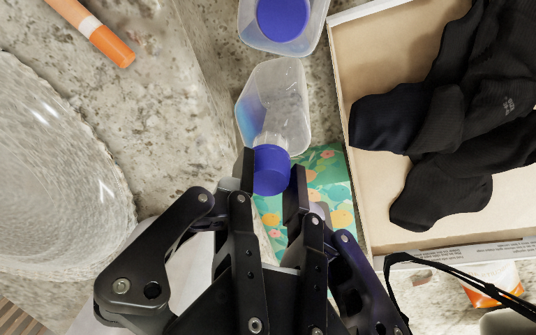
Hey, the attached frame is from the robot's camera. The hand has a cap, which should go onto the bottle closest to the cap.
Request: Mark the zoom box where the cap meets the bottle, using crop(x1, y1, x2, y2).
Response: crop(220, 90, 320, 190)
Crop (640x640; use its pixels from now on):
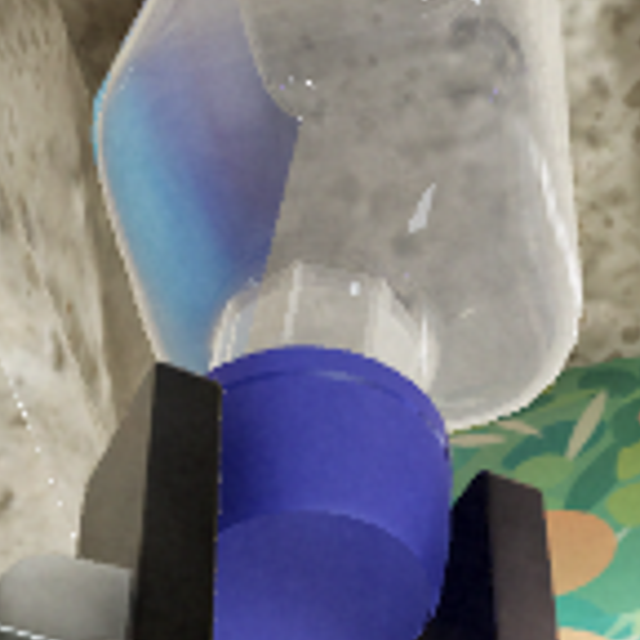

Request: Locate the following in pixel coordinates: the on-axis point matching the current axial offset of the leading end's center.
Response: (301, 471)

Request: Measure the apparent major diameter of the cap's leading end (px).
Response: 293

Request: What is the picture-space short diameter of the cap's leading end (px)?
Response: 217

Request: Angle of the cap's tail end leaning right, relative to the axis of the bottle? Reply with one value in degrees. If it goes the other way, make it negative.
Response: +7

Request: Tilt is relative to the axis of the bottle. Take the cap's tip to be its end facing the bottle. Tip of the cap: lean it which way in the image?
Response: Right

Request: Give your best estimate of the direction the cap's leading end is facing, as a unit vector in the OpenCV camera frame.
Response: [-0.01, -0.69, 0.72]

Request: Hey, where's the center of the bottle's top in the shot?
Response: (307, 434)

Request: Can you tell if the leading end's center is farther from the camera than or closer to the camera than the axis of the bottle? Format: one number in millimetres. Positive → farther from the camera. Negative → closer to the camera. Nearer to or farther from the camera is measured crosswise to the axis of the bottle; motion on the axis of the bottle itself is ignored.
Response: -2.2

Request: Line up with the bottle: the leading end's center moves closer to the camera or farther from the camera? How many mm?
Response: 2.2 mm farther

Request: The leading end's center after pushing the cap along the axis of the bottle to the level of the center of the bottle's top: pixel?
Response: (309, 418)

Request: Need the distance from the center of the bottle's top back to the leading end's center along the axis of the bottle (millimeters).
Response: 7.4

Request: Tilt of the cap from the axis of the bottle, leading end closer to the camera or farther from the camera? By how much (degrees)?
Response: 8 degrees closer

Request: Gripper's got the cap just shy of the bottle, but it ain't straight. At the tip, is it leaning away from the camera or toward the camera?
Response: Toward

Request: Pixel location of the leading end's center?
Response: (303, 454)
